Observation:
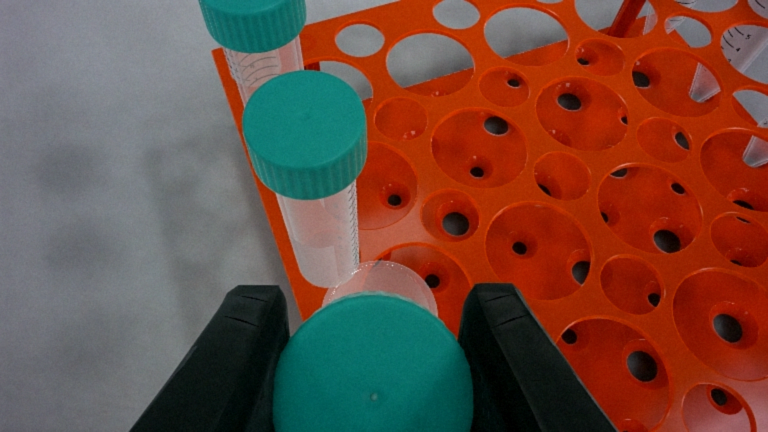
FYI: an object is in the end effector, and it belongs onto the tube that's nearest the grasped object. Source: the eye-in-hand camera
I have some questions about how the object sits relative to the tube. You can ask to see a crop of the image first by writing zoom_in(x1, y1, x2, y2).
zoom_in(280, 182, 530, 432)
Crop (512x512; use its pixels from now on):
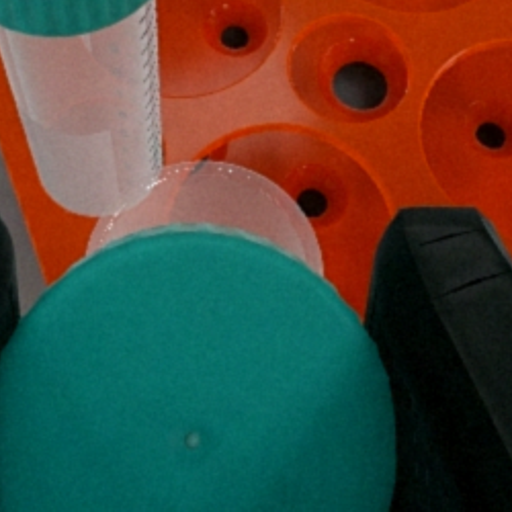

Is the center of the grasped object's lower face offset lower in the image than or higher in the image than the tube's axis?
lower

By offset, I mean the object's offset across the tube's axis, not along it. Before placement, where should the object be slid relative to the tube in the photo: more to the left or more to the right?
It should be slid more to the right.

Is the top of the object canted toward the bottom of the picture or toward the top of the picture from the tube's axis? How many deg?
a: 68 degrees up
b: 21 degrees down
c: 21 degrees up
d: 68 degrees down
b

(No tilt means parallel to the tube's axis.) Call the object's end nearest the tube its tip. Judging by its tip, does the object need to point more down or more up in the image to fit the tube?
down

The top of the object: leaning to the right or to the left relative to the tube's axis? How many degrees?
left, 1 degree

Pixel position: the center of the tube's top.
(203, 271)

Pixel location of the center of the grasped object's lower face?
(191, 406)

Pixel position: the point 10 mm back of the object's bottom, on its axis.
(190, 442)

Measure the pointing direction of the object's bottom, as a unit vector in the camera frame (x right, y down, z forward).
[-0.01, 0.12, 0.99]

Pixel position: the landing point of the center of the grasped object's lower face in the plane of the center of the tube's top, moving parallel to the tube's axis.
(191, 429)

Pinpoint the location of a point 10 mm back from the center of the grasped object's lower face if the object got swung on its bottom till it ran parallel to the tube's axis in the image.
(192, 368)

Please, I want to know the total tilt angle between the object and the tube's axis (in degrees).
21 degrees
